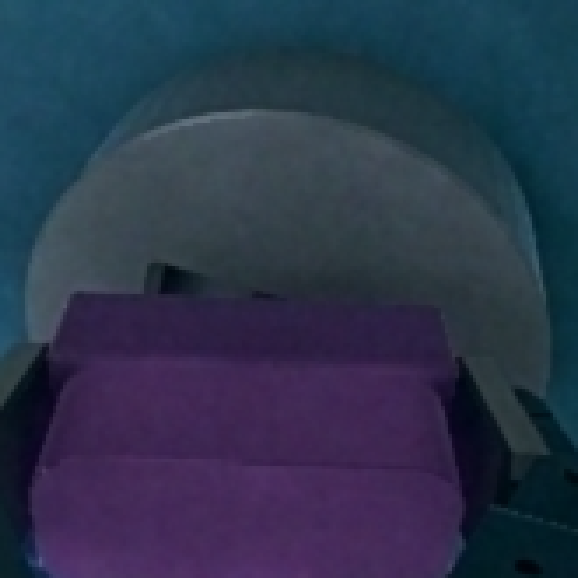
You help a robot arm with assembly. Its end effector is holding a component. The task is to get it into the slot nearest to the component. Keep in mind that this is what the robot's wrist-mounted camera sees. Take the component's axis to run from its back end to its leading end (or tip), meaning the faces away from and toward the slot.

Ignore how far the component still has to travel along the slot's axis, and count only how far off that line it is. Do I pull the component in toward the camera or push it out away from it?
Push it out away from the camera, 20 mm.
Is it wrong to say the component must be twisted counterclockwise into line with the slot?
Yes
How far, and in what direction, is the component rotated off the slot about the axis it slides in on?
11 degrees counterclockwise
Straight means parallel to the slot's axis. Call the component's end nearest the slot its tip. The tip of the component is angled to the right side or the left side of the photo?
It is angled to the left side.
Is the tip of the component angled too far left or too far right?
Too far left
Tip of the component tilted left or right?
Left
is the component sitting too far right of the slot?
no
